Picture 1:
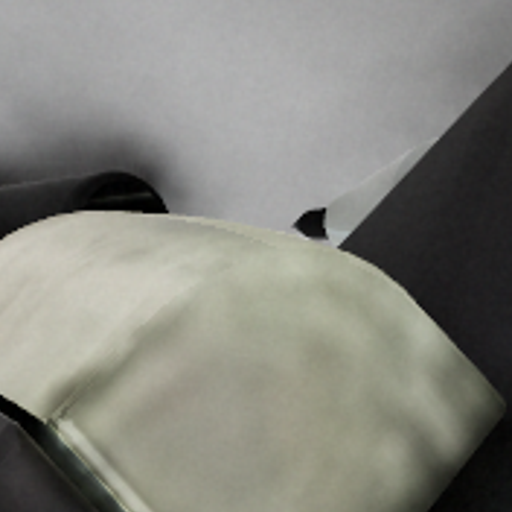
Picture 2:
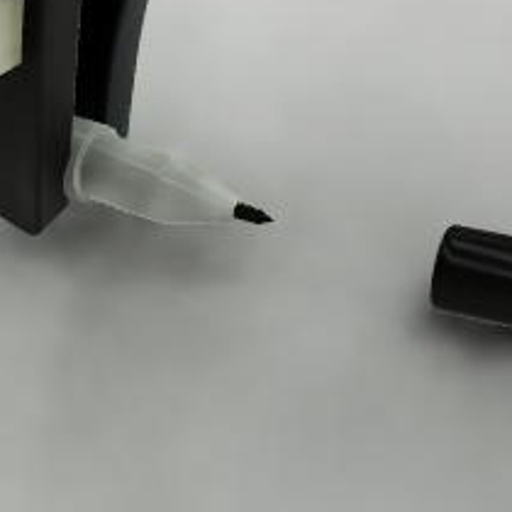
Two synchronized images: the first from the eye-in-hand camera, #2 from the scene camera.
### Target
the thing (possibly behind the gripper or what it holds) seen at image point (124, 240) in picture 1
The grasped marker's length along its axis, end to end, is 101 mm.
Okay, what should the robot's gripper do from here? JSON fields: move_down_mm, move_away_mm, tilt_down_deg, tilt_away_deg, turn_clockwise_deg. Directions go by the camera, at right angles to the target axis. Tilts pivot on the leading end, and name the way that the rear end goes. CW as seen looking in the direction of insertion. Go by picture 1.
{"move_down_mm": -0.2, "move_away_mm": 3.4, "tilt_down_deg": -1, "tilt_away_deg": 8, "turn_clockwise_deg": 0}

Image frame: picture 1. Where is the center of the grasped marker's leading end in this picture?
(291, 226)

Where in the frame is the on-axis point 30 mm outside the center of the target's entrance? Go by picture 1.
(450, 206)

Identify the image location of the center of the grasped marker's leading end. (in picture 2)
(274, 221)

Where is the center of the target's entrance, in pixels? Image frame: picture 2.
(442, 266)

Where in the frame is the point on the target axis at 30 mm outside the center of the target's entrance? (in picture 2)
(216, 212)

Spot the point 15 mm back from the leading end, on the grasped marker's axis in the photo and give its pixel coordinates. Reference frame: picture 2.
(166, 188)

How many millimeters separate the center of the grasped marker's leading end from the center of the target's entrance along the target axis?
20.0 mm

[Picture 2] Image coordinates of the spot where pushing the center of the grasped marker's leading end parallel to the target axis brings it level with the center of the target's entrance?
(438, 259)

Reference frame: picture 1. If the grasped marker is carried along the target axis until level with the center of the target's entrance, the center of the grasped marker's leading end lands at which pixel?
(87, 246)

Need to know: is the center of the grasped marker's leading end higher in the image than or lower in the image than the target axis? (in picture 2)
higher

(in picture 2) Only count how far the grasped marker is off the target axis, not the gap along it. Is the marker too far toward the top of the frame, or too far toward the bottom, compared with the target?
Too far toward the top
